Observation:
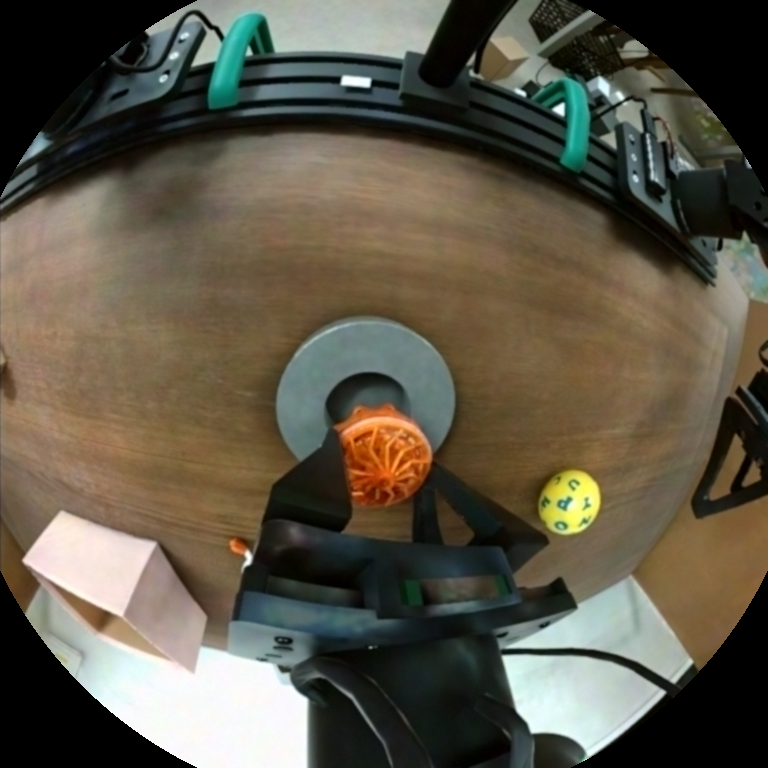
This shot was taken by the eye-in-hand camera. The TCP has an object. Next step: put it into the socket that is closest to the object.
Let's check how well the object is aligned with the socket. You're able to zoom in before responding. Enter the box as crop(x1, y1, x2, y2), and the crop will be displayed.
crop(280, 360, 460, 540)
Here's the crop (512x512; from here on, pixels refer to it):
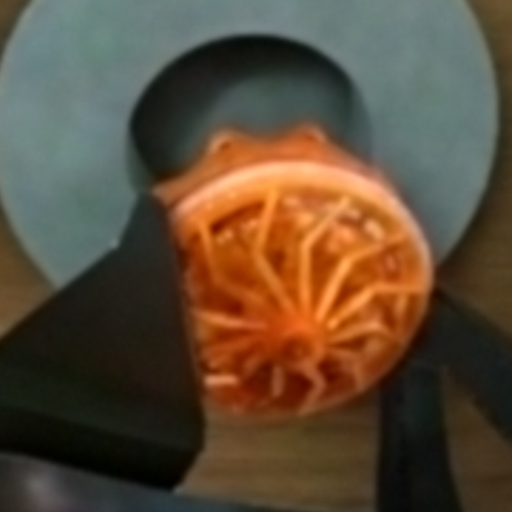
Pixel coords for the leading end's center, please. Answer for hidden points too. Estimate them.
(269, 238)
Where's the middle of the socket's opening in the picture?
(250, 153)
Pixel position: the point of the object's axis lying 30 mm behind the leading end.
(292, 329)
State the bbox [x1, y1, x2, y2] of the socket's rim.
[124, 34, 373, 259]
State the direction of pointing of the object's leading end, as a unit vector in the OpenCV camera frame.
[-0.15, -0.32, 0.94]
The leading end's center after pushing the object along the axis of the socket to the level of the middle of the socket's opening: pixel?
(259, 192)
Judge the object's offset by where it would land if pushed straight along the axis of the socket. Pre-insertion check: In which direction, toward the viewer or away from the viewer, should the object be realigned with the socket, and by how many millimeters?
Toward the viewer, 9.4 mm
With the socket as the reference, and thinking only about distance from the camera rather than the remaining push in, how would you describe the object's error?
Further from the camera than the target
